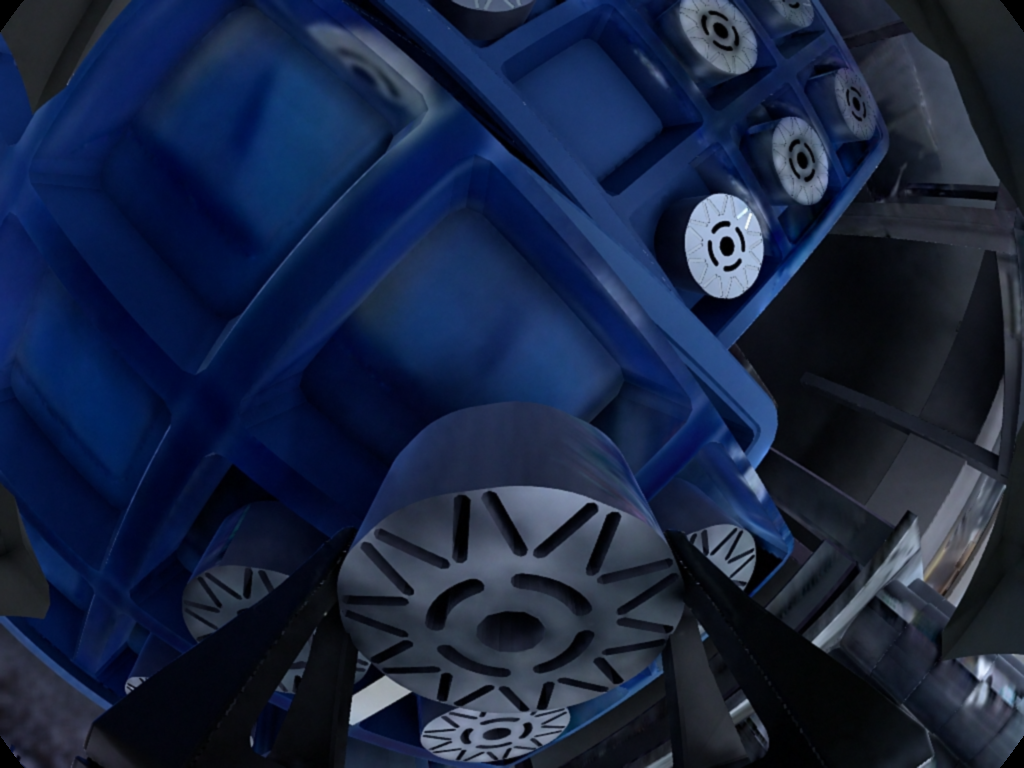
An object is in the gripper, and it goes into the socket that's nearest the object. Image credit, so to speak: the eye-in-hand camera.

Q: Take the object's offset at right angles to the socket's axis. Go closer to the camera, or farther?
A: Closer.
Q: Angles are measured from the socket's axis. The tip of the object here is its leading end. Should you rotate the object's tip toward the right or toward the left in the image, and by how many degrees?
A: Toward the left, 12°
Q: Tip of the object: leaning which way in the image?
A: Right
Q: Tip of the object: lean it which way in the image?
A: Left
